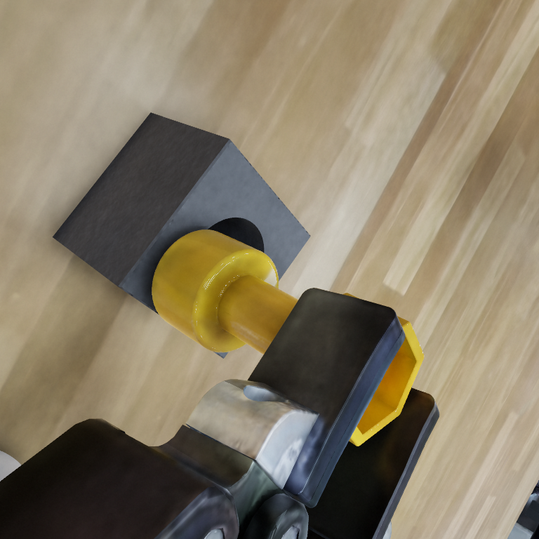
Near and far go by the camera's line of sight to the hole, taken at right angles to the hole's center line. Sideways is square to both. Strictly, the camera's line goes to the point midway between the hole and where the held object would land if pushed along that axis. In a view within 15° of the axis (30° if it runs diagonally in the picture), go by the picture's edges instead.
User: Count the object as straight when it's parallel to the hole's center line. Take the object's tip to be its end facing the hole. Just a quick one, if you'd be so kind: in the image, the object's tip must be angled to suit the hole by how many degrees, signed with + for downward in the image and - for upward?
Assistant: -1.5°
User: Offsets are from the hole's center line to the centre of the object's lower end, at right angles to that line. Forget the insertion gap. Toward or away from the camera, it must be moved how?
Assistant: Away from the camera
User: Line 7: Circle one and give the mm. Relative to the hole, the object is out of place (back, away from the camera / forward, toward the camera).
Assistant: Forward, toward the camera, 12.1 mm
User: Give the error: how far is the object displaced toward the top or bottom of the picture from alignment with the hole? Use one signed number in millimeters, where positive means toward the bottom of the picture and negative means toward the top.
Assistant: +7.8 mm
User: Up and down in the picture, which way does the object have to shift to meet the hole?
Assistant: Up
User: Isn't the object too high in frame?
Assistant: No
